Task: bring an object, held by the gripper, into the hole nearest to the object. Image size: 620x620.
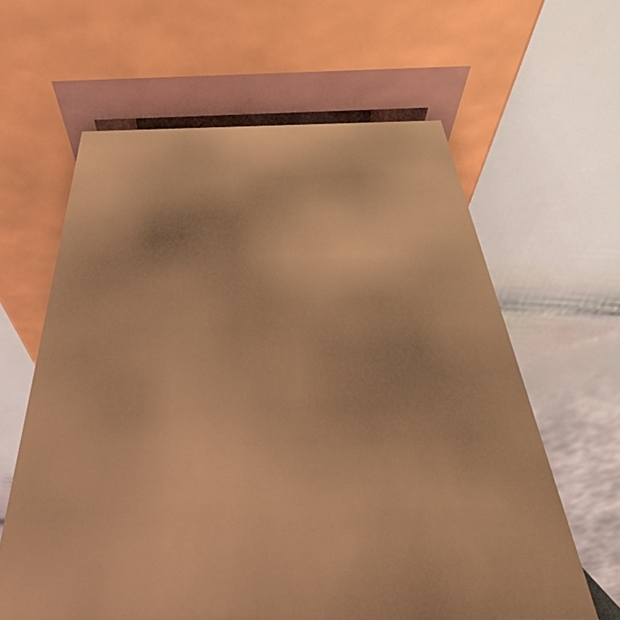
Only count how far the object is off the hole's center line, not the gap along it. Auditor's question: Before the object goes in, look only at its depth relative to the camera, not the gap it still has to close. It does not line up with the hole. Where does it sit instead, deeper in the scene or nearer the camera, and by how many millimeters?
Nearer the camera, 4.3 mm
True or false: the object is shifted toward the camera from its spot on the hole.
True
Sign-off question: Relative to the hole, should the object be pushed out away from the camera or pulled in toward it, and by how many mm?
Out away from the camera, 4.3 mm
